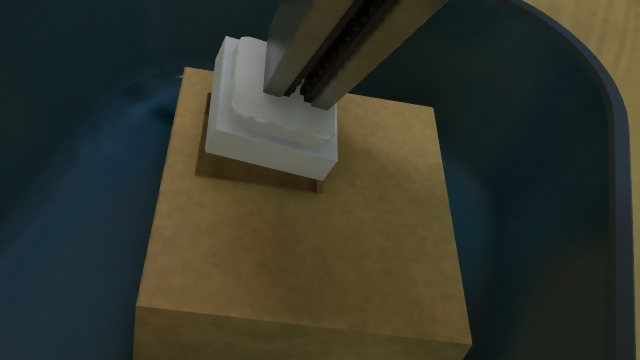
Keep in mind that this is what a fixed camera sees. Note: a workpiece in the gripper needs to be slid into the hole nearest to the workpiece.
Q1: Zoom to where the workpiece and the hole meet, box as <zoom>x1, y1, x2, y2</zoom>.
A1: <zoom>160, 10, 380, 230</zoom>
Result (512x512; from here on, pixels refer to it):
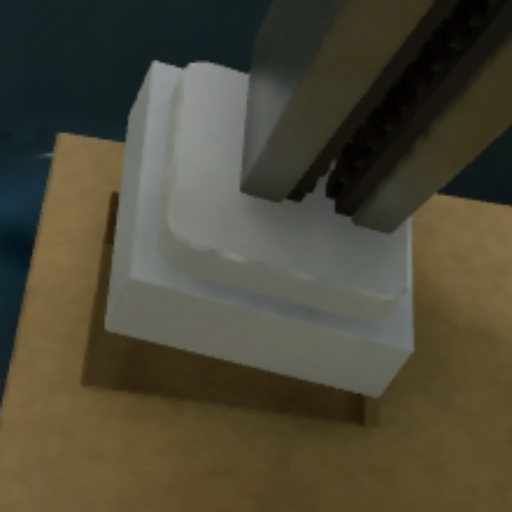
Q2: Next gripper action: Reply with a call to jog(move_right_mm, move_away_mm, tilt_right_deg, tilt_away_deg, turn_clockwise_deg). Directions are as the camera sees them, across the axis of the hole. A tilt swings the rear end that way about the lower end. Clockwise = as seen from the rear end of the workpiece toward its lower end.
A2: jog(-0.1, 0.0, -12, 7, 2)
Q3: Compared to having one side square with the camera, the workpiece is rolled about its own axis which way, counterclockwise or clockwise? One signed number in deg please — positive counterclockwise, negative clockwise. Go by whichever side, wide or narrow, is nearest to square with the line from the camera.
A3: 20
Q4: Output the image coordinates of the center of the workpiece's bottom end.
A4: (250, 254)
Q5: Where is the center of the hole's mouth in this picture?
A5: (239, 304)
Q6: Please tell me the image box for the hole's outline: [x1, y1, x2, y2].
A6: [79, 191, 379, 428]
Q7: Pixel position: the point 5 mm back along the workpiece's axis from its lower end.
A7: (266, 227)
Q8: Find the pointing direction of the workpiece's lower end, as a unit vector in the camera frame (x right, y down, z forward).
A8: [-0.39, 0.53, 0.75]
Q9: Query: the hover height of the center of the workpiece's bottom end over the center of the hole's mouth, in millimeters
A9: 7.8
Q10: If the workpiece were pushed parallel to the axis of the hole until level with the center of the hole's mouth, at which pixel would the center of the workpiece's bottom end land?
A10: (240, 304)
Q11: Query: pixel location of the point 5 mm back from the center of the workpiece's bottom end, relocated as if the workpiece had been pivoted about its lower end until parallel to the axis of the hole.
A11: (258, 220)
